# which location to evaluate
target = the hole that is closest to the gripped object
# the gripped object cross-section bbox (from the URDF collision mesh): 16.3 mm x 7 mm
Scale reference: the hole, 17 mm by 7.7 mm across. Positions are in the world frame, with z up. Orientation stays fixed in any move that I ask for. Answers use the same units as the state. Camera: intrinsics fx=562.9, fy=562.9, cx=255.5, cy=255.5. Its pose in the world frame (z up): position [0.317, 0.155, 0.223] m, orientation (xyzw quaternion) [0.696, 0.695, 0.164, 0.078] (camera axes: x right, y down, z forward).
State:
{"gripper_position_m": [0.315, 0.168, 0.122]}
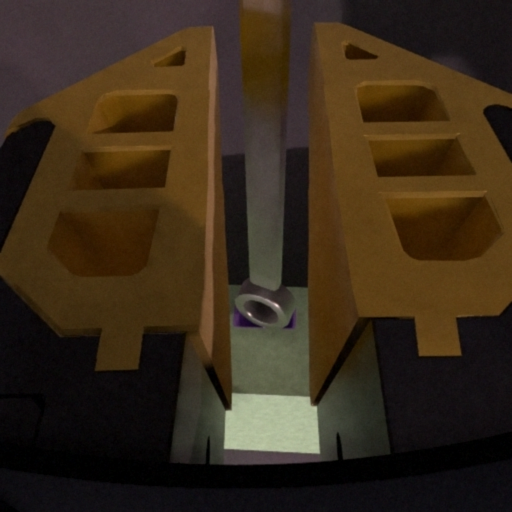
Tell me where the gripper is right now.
[0.315, 0.168, 0.122]
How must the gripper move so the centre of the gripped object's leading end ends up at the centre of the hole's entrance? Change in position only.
[0.001, 0.000, -0.002]
